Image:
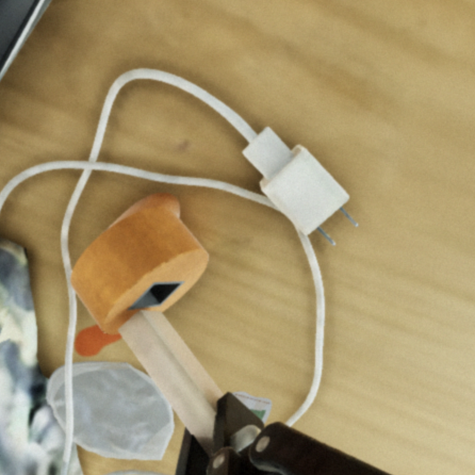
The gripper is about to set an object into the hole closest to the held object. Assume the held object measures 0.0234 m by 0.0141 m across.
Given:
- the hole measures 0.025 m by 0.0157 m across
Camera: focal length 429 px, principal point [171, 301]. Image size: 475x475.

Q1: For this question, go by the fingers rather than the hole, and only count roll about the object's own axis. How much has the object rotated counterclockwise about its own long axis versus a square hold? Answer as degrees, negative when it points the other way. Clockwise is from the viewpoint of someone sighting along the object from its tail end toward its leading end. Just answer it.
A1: -8
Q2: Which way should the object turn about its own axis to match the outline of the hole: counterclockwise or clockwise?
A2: counterclockwise
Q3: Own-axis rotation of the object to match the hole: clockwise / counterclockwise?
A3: counterclockwise
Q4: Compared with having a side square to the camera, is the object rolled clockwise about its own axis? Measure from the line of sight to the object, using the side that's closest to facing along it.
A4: no
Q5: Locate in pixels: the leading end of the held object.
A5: [139, 319]
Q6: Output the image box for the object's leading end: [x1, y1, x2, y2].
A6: [116, 309, 160, 329]
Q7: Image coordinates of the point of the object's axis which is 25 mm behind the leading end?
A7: [172, 363]
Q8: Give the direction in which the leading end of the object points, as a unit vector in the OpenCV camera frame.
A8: [-0.59, -0.76, 0.27]
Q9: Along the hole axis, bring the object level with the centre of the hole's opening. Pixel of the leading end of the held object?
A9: [134, 311]
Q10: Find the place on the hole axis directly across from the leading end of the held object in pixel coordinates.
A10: [163, 303]
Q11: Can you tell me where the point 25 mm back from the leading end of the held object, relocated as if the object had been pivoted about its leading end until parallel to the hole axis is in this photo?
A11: [171, 364]
